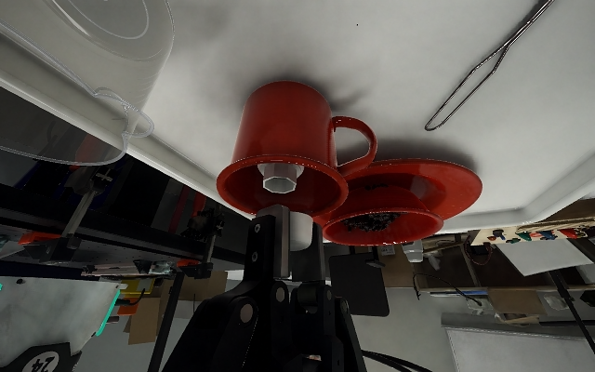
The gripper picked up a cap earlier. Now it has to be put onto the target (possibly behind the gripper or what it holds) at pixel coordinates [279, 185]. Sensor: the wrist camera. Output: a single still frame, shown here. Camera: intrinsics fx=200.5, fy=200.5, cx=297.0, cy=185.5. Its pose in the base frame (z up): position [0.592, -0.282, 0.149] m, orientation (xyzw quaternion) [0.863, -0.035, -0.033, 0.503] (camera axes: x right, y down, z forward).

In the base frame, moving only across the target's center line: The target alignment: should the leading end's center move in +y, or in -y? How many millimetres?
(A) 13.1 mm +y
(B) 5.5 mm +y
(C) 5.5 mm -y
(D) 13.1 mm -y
C

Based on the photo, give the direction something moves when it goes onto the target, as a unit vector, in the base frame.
[0.00, 0.00, -1.00]

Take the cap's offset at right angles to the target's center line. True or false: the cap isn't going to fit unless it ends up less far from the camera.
False

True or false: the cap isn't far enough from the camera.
True

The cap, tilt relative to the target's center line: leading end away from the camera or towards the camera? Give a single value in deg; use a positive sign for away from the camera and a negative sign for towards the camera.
0

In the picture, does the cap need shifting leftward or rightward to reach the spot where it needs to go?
It needs shifting leftward.

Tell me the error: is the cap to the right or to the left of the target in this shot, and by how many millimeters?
To the right, 7.8 millimeters

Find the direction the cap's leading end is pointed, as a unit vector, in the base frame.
[-0.02, 0.01, -1.00]

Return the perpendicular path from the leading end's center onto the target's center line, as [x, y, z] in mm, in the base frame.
[-9.0, -5.5, 0.0]
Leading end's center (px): (288, 220)
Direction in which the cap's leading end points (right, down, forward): [0.00, -0.87, 0.49]
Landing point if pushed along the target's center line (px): (290, 181)
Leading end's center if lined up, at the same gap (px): (276, 223)
